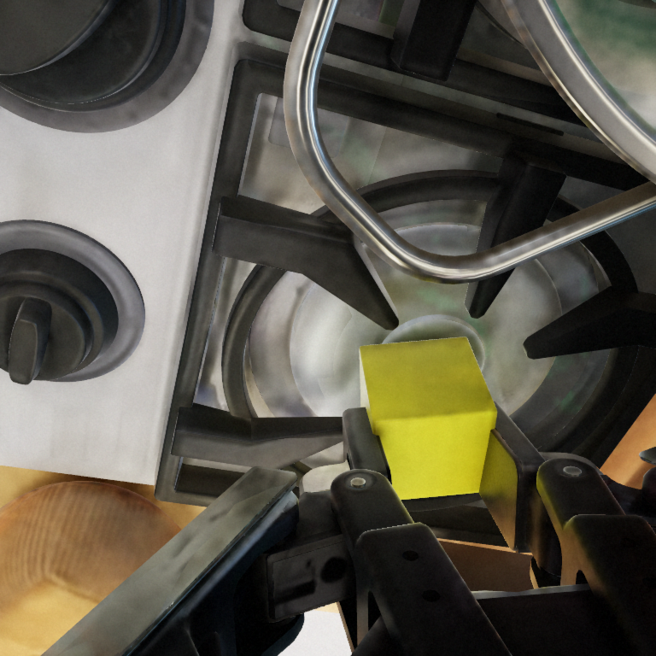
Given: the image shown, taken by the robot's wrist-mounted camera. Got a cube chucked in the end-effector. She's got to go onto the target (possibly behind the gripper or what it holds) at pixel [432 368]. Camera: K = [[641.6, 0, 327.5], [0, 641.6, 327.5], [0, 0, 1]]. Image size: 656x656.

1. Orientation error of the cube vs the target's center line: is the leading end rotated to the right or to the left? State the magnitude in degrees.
0°
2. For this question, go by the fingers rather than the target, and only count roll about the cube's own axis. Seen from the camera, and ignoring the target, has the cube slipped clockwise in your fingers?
No
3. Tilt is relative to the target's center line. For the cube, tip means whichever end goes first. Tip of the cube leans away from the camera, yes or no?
No
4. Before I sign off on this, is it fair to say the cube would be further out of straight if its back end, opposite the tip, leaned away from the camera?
Yes
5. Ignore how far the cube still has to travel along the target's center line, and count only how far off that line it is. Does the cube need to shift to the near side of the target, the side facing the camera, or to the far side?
near
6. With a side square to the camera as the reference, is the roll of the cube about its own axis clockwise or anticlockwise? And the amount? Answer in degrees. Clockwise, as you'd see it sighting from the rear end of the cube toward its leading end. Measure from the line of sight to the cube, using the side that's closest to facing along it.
Clockwise, 13°
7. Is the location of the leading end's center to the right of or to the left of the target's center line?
Left
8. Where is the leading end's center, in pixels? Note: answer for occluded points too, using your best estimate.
(411, 381)
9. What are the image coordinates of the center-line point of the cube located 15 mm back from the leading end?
(421, 418)
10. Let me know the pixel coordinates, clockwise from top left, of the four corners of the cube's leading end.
(358, 344), (467, 335), (459, 414), (361, 422)
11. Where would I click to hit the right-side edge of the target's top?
(484, 352)
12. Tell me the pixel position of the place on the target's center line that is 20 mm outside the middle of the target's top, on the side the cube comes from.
(448, 416)
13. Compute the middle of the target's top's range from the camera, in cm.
18.2 cm
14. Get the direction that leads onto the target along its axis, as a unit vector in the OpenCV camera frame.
[-0.07, -0.57, 0.82]
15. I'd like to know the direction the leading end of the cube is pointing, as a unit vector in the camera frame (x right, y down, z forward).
[-0.07, -0.59, 0.80]
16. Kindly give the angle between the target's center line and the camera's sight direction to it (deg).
40°
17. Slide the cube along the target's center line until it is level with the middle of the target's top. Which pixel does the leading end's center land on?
(411, 379)
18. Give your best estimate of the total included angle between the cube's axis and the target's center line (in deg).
2°
